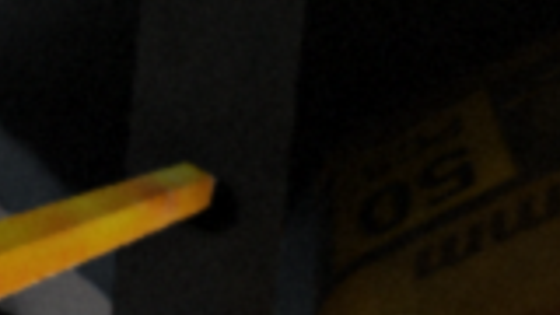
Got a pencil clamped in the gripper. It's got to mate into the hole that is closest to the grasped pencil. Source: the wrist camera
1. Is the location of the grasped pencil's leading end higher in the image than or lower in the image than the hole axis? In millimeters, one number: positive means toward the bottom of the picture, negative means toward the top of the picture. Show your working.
Leading end at (211, 179), hole at (206, 208)
Gap along the axis ≈ 1.2 mm
Pushed straight in, it lands at (211, 179)
Its miss has a component of 28.4 px toward the top of the picture
Scale that way ≈ 6.23 px/mm
Offset = 28.4 / 6.23 = 4.6 mm
=> -4.6
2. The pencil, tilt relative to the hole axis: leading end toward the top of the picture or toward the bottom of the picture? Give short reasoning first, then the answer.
Leading end at (211, 179)
50 mm back along its center line: (121, 213)
If it were straight, that would be at (211, 193)
The difference has a component of 21.9 px toward the bottom of the picture
At about 7.81 px/mm, that's 21.9 / 7.81 = 2.8 mm
Its back end leans asin(2.8 / 50) = 3° that way, so its leading end points toward the top of the picture
=> up
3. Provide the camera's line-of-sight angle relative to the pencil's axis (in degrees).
13
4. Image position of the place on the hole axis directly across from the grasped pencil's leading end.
(206, 208)
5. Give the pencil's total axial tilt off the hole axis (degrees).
13
